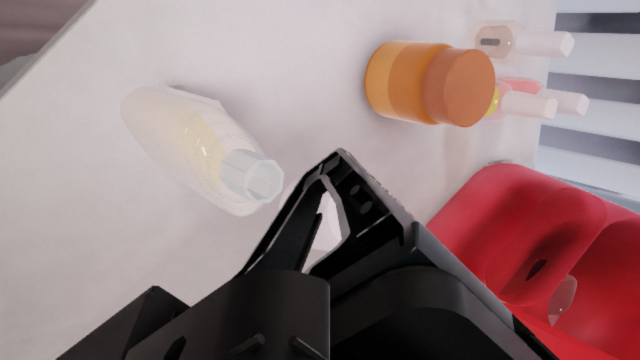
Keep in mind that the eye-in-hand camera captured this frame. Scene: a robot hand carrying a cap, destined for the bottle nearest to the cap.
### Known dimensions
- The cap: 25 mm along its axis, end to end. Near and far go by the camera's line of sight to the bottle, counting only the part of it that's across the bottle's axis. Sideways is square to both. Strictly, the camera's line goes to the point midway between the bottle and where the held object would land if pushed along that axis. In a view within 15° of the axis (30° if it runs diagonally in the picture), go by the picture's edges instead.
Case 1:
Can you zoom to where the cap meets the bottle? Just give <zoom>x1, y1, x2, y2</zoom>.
<zoom>190, 110, 380, 300</zoom>
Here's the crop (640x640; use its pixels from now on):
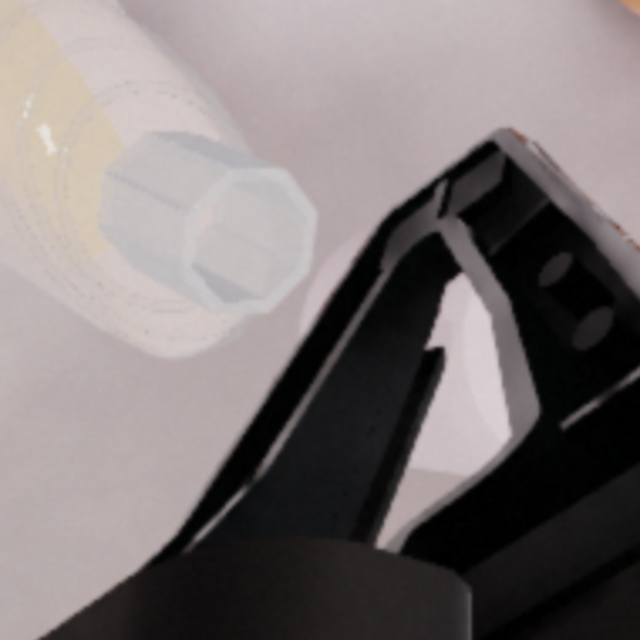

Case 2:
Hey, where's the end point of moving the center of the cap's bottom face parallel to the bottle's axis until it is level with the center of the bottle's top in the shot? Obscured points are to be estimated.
[207, 241]

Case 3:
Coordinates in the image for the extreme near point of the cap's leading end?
[306, 298]

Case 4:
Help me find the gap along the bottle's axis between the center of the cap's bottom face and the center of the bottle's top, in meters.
0.036 m

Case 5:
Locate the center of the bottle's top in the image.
[250, 241]

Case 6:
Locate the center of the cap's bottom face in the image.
[406, 342]

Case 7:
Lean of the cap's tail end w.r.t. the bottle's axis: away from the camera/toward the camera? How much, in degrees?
toward, 10°

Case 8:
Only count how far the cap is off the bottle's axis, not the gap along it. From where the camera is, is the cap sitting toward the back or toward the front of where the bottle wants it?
front

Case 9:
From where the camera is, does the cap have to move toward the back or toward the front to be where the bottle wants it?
back

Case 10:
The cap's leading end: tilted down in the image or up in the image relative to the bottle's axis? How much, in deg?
down, 14°

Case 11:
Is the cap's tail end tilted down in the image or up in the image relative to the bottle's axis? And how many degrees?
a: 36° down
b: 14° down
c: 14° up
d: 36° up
c

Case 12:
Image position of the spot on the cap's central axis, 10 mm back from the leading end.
[472, 342]
